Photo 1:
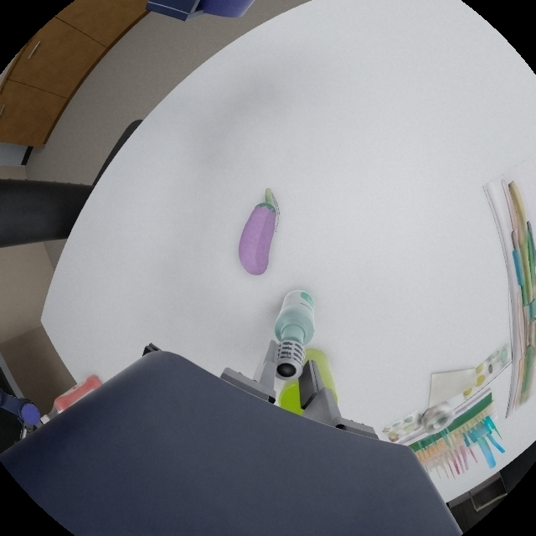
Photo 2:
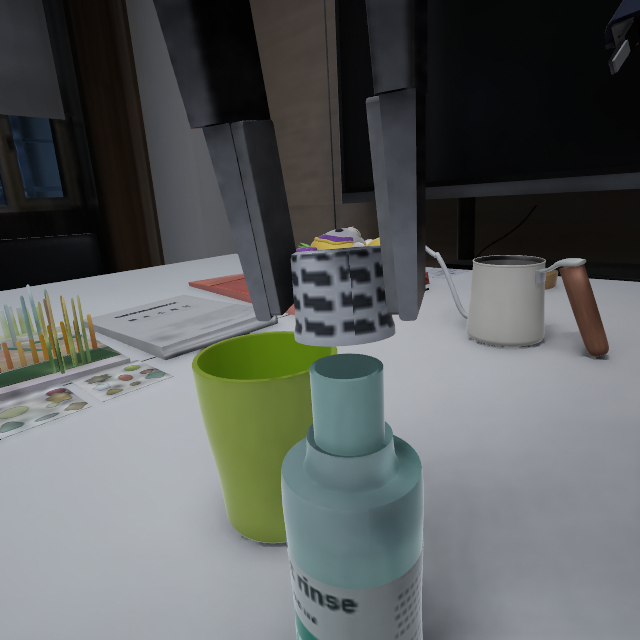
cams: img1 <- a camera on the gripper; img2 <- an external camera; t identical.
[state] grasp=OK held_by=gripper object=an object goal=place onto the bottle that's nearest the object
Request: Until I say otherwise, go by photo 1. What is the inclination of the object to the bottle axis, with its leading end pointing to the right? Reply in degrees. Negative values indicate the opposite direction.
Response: -1
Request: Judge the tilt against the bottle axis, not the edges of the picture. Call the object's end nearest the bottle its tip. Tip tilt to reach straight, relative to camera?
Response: 6° away from the camera.
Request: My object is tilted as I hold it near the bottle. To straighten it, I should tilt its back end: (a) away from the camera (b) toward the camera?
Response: b
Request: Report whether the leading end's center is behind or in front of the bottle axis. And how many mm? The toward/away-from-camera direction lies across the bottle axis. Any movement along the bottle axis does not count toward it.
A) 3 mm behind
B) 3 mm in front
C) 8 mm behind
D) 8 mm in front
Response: A
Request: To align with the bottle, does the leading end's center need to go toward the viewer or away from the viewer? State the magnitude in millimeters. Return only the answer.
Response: 3 mm toward
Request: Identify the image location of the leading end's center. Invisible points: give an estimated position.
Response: [289, 352]
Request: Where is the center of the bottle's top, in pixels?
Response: [291, 345]
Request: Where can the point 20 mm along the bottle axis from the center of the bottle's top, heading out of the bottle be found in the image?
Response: [288, 356]
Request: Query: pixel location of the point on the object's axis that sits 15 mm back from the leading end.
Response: [287, 363]
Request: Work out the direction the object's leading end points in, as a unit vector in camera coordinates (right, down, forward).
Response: [0.18, -0.28, 0.94]
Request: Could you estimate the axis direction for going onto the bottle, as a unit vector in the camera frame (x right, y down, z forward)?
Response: [0.19, -0.17, 0.97]
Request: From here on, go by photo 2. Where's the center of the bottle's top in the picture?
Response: [346, 366]
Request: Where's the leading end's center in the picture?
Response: [344, 334]
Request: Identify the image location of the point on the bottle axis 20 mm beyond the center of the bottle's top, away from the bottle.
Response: [343, 294]
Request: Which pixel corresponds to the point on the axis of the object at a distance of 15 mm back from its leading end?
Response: [340, 279]
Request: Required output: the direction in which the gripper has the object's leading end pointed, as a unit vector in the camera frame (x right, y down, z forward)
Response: [0.08, 0.98, 0.17]
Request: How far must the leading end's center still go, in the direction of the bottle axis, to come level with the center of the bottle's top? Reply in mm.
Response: 8 mm
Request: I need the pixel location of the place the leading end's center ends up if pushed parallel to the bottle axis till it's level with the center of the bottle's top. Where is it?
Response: [346, 361]
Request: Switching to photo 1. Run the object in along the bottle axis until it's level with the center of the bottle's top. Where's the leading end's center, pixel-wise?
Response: [290, 348]
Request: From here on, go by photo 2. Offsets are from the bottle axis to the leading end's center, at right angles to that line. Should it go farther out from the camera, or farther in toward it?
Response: Farther in toward the camera, 3 mm.
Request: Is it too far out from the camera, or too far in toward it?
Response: Too far out from the camera, 3 mm.
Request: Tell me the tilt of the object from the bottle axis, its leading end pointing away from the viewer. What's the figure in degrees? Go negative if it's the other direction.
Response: -6
